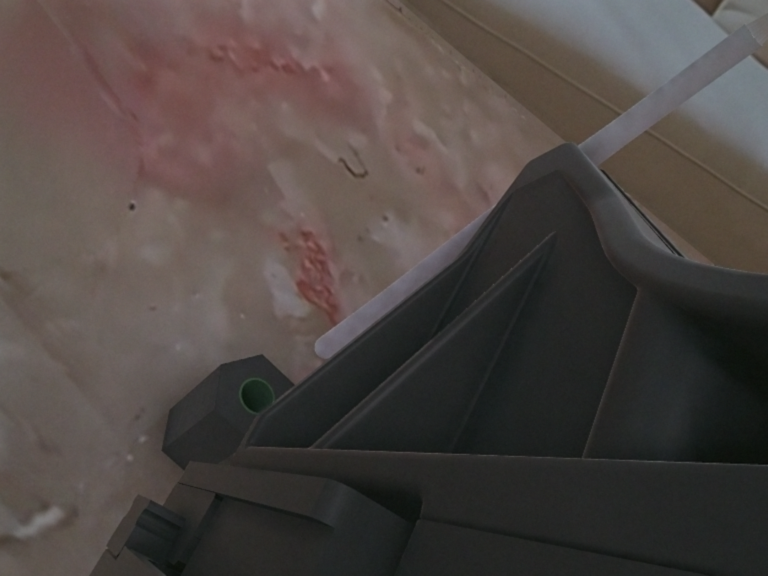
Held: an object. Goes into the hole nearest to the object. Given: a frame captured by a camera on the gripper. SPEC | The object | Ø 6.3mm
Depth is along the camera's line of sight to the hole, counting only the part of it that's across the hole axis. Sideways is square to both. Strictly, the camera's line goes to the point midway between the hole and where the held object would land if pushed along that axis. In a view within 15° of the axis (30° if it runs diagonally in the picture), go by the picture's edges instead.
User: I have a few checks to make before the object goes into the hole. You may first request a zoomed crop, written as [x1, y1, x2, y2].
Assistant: [210, 270, 420, 480]
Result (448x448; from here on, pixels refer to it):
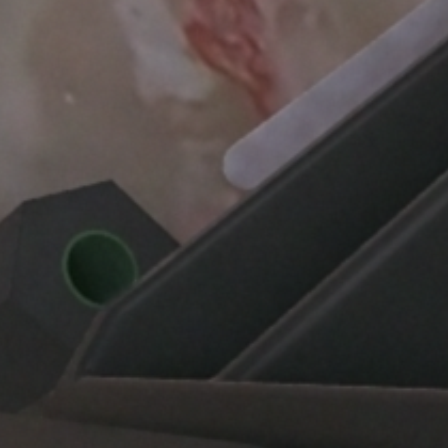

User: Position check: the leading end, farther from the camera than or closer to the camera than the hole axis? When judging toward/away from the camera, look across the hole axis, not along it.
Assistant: farther

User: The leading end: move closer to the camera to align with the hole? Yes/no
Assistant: yes

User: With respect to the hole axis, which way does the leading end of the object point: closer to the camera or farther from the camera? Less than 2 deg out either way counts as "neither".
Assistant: neither

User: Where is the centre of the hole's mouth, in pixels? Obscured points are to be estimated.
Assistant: [100, 269]

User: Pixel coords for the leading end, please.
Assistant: [235, 174]

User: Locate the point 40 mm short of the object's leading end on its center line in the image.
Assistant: [420, 38]

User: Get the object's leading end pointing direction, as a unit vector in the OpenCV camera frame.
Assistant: [-0.59, 0.44, 0.68]

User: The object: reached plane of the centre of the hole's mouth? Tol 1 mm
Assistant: no

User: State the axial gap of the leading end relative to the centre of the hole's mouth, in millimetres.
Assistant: 30.7 mm

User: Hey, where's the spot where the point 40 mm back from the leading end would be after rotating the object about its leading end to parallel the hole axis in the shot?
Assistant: [416, 40]

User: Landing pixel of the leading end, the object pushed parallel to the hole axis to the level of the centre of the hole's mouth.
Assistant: [127, 252]
